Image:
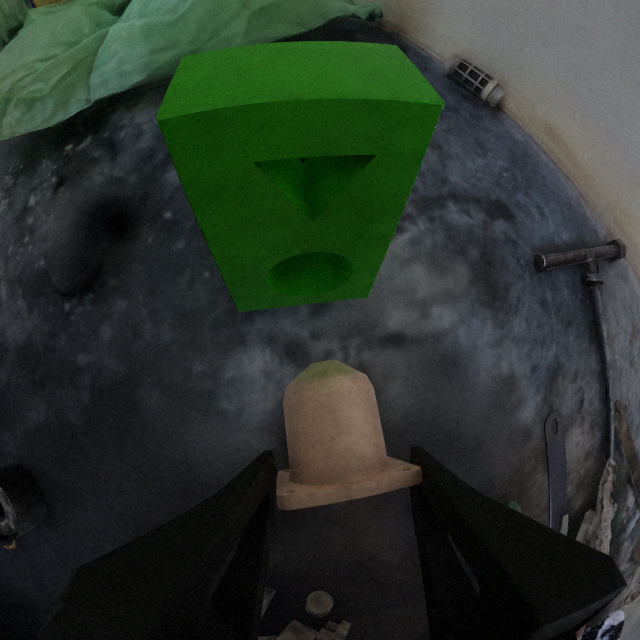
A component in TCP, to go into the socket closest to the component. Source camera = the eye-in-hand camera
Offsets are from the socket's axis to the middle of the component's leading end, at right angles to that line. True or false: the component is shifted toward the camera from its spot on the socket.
False
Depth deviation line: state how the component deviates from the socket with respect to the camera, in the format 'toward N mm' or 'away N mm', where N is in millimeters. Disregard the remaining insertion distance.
away 2.8 mm
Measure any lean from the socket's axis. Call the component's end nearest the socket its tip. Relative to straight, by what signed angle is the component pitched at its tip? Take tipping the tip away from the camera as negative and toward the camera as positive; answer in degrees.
+5°
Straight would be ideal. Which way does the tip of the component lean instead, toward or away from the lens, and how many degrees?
Toward the lens, 5°
